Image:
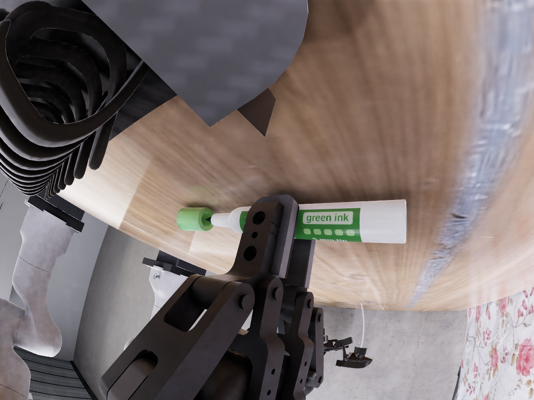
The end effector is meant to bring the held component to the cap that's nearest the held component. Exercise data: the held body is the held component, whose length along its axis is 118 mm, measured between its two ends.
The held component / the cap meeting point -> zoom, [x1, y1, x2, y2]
[170, 160, 270, 260]
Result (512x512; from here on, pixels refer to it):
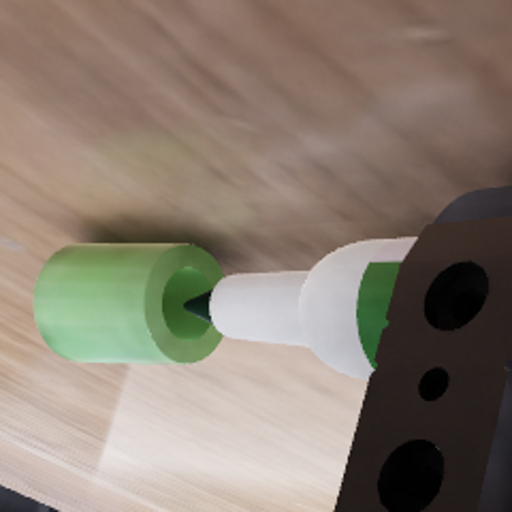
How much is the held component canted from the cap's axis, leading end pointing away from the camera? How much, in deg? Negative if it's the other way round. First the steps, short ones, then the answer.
Leading end at [192, 305]
20 mm back along its center line: [301, 308]
If it were straight, that would be at [308, 306]
The difference has a component of 6.6 px towards the camera
At about 5.5 px/mm, that's 6.6 / 5.5 = 1.2 mm
Its tail end leans asin(1.2 / 20) = 3° that way, so its leading end points away from the camera
Final answer: +3
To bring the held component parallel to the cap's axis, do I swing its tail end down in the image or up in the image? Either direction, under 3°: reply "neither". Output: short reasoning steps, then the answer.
Leading end at [192, 305]
20 mm back along its center line: [301, 308]
If it were straight, that would be at [308, 306]
The difference has a component of 2.3 px down in the image
At about 8.45 px/mm, that's 2.3 / 8.45 = 0.3 mm
Its tail end leans asin(0.3 / 20) = 1° that way, so its leading end points up in the image
Final answer: neither
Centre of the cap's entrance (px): [188, 304]
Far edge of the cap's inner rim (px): [214, 304]
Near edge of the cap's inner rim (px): [161, 304]
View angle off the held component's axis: 40°
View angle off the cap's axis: 44°
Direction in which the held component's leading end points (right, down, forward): [-0.82, 0.04, 0.57]
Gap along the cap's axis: 1.1 mm
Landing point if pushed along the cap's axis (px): [186, 305]
